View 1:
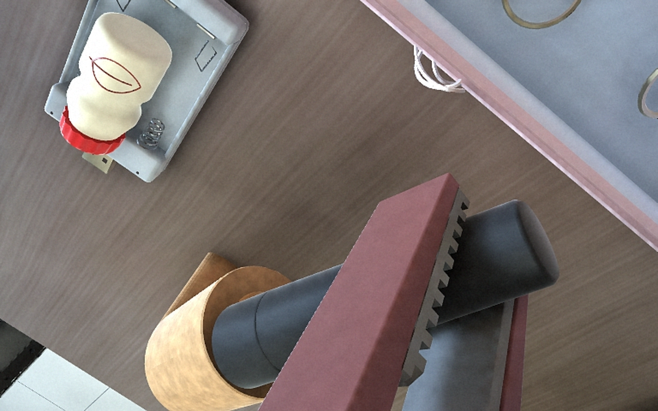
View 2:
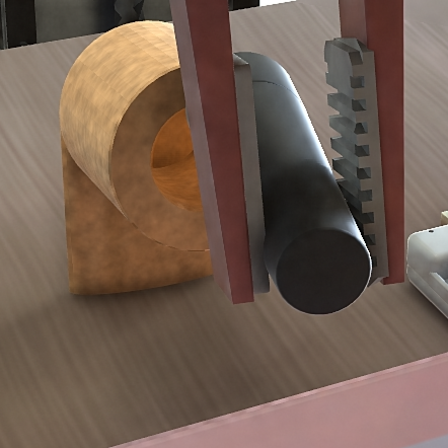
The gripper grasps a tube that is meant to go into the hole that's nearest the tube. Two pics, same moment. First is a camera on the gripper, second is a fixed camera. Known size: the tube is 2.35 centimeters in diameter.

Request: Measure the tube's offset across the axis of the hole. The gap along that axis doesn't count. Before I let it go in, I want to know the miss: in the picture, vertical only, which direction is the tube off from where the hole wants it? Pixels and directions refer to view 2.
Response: Up
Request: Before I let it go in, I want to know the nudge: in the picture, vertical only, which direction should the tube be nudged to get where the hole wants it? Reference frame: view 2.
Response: Down
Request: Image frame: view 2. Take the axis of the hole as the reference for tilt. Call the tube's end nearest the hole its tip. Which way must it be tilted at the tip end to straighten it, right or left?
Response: left
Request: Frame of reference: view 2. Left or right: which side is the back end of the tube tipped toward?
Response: Left
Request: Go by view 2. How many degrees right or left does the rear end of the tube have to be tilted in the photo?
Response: 8° right.
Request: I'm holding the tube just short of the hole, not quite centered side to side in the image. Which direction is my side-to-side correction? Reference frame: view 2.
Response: Leftward.
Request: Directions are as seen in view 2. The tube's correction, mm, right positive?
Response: -5.1 mm
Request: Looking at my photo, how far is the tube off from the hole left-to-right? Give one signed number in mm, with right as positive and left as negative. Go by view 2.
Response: +5.1 mm
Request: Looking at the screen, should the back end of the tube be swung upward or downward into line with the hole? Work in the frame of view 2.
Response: upward
